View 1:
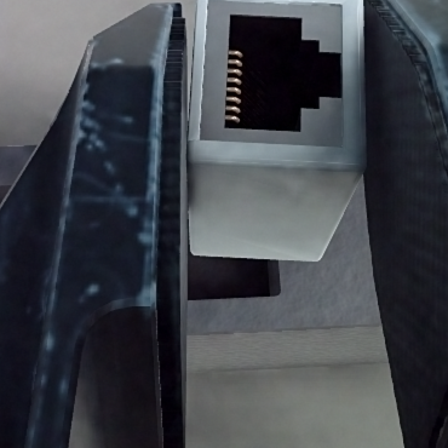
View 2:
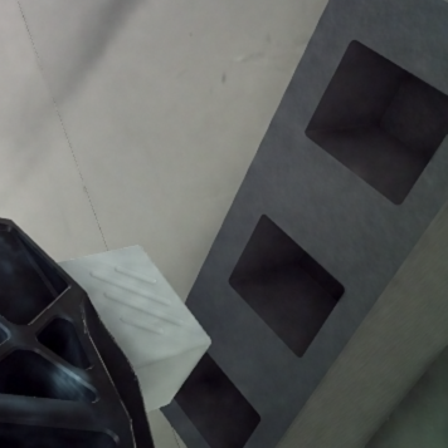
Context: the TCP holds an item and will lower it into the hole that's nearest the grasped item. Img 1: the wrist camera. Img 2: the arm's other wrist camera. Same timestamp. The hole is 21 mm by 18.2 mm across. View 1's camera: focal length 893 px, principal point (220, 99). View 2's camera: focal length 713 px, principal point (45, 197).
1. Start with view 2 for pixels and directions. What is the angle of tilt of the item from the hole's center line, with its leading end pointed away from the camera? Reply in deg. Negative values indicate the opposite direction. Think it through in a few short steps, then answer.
If it were straight, the item would be seen about 53° from end-on
It's seen about 53° from end-on
Its tail end leans 53 - 53 = 0°
Final answer: 0
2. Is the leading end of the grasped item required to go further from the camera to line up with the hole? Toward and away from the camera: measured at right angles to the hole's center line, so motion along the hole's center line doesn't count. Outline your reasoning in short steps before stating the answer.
View 2: leading end at (155, 323), hole at (281, 285)
View 1: leading end at (257, 186), hole at (221, 235)
Let g be the gap along the axis, d the offset away from view 2's camera, and s the offset downward in view 2
s ≈ 0.6 mm
In view 2 it looks 19.6 mm out along the axis: 0.68 g + 0.73 d = 19.6
In view 1 it looks 4.2 mm across the axis (right is positive): -0.89 d - 0.46 s = 4.2
Solving: g = 34.2 mm, d = -5.0 mm
Final answer: yes
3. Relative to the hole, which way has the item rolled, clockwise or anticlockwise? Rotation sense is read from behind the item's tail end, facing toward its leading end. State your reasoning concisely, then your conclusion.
Across its leading end, its midline runs from (123, 277) to (191, 374)
Matched to the hole, that would run from (121, 281) to (194, 370)
So it's rolled about 6° clockwise
Final answer: clockwise
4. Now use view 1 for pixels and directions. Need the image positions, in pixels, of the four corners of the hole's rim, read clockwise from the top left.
(165, 178), (271, 174), (281, 295), (169, 301)
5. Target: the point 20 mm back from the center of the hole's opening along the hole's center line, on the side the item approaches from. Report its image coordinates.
(224, 197)
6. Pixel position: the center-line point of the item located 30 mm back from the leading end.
(275, 91)
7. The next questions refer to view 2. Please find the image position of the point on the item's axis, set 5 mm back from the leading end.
(130, 330)
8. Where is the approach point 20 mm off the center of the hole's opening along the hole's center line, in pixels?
(200, 307)
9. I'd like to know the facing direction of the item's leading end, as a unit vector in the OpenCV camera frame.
[0.85, -0.13, 0.51]
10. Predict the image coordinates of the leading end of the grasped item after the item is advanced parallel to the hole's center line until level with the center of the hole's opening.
(302, 282)
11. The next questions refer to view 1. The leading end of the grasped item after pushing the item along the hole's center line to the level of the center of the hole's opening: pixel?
(245, 254)
